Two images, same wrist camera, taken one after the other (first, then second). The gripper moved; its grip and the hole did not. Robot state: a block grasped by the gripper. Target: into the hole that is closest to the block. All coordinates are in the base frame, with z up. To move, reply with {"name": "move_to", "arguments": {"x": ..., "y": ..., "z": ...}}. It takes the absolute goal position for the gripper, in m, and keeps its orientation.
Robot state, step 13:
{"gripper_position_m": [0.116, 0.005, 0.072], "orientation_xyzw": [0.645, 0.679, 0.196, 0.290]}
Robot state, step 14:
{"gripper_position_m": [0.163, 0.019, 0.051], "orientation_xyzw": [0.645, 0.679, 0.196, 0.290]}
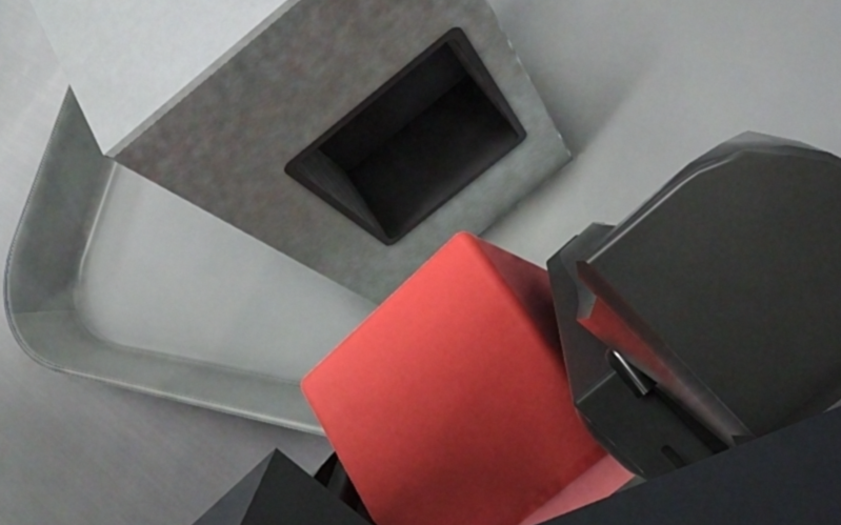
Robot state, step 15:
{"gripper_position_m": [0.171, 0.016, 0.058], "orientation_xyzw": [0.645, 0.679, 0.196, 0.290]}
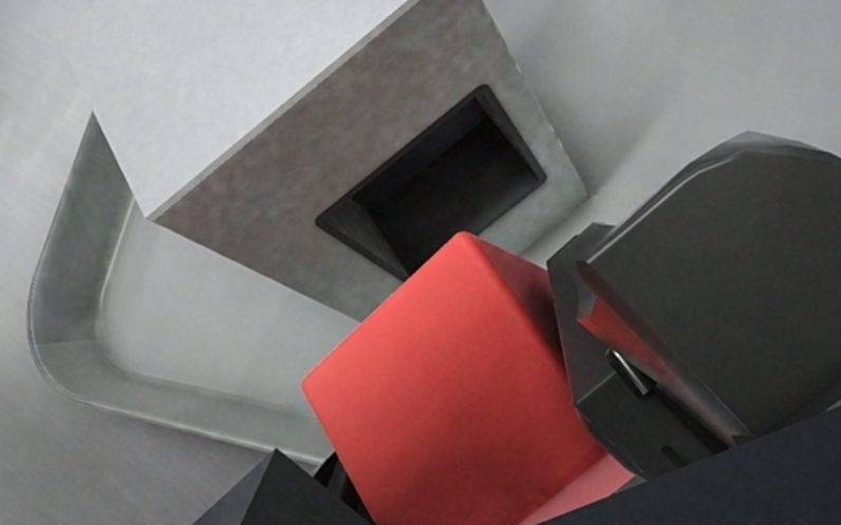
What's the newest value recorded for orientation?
[0.645, 0.679, 0.196, 0.290]
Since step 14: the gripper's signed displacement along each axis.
[0.008, -0.003, 0.007]
